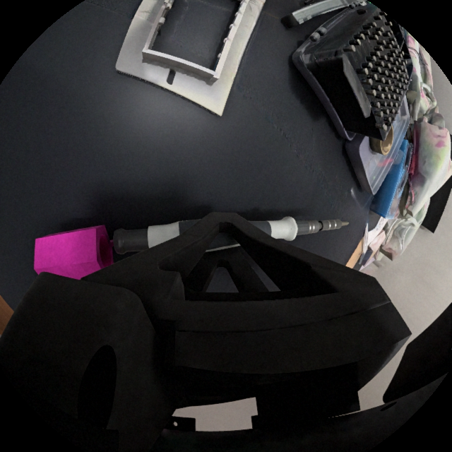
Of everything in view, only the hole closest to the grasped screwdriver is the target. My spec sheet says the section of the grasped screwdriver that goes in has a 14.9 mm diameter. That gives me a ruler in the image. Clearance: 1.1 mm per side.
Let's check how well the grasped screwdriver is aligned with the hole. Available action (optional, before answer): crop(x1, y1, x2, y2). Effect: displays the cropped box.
crop(80, 230, 190, 340)
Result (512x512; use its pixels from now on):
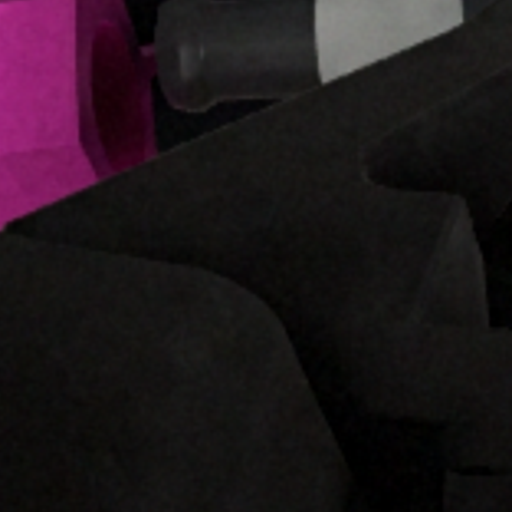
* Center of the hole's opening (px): [119, 103]
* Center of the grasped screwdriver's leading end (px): [172, 52]
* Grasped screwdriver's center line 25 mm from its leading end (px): [383, 39]
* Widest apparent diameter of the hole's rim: 166 px
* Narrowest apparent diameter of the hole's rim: 49 px
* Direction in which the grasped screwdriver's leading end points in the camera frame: [-0.96, 0.07, -0.26]
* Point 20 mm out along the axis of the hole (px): [296, 76]
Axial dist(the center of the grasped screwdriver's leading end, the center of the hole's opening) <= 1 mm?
No
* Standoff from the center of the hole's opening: 5 mm
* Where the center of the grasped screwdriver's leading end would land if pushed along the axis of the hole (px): [132, 58]
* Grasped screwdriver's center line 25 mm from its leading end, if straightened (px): [381, 20]
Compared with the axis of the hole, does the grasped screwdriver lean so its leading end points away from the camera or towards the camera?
Away
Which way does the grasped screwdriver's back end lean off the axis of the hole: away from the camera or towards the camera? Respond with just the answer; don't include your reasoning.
Towards
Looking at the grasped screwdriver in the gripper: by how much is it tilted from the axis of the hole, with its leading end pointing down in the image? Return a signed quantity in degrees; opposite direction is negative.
-5
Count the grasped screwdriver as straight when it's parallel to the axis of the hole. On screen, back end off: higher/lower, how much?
Lower, 5°
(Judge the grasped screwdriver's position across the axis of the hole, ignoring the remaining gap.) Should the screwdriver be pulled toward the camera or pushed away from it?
pulled
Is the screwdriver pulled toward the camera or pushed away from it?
pushed
